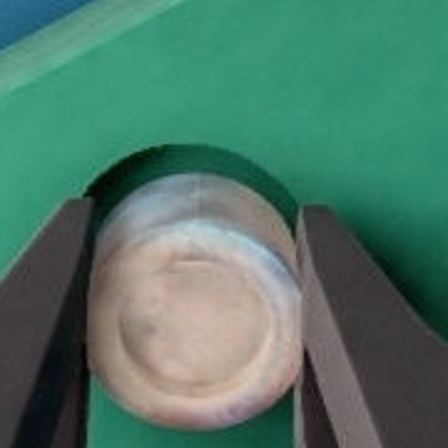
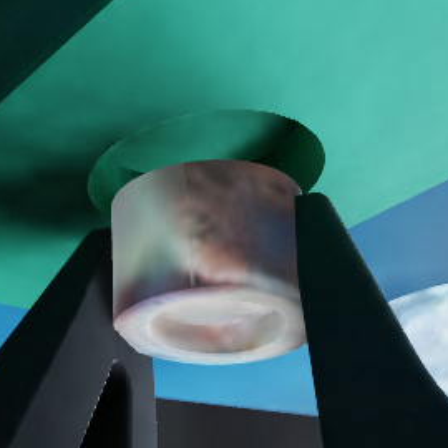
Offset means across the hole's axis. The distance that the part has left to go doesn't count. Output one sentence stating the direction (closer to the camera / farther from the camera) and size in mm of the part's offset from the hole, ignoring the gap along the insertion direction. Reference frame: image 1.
The part is 1 mm closer to the camera.

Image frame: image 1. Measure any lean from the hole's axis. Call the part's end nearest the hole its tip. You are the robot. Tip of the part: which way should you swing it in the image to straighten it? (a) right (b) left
a
